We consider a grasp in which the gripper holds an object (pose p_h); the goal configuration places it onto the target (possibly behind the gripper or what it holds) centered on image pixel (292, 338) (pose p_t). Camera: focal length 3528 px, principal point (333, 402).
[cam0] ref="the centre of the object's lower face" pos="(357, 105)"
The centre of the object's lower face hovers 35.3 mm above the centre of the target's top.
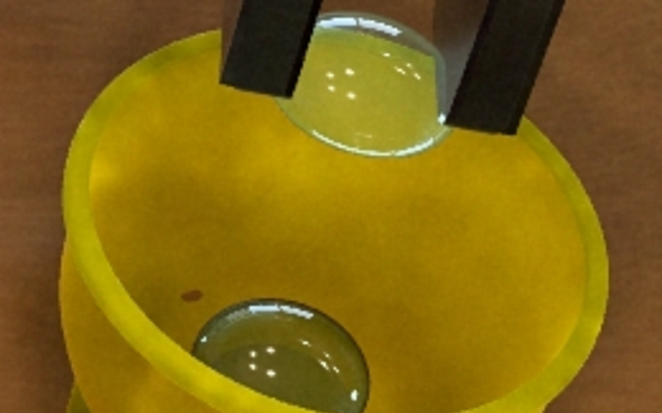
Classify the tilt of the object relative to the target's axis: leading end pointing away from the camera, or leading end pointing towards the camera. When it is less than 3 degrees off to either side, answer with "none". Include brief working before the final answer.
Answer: Leading end at (357, 105)
10 mm back along its center line: (382, 31)
If it were straight, that would be at (381, 36)
The difference has a component of 5.9 px away from the camera
At about 6.54 px/mm, that's 5.9 / 6.54 = 0.9 mm
Its upper end leans asin(0.9 / 10) = 5° that way, so its leading end points towards the camera
=> towards

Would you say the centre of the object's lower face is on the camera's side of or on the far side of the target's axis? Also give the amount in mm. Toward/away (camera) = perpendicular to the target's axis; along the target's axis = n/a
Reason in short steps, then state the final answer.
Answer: Leading end at (357, 105), target at (292, 338)
Gap along the axis ≈ 35.3 mm
Pushed straight on, it lands at (282, 325)
Its miss has a component of 9.2 px away from the camera
Scale that way ≈ 6.53 px/mm
Offset = 9.2 / 6.53 = 1.4 mm
=> 1.4 mm to the far side

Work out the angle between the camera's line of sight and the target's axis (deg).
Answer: 43

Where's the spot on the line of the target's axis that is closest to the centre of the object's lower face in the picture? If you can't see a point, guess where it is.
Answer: (369, 118)
